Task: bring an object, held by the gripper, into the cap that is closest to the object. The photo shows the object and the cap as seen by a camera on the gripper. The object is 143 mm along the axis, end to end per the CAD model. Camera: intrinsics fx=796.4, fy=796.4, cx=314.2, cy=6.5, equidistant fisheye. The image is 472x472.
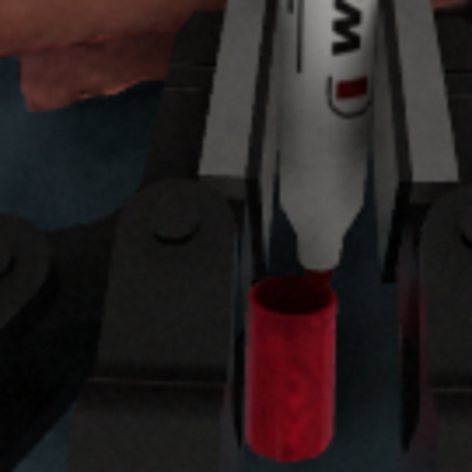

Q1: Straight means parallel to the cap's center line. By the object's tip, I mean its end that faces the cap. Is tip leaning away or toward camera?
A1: away
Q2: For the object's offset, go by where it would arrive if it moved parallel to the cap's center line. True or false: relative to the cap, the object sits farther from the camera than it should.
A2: False
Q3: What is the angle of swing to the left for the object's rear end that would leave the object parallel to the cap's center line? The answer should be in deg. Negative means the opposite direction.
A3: 0
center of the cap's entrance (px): (292, 294)
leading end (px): (317, 289)
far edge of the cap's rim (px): (293, 277)
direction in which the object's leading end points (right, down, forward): [-0.03, 0.96, 0.27]
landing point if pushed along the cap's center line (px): (316, 305)
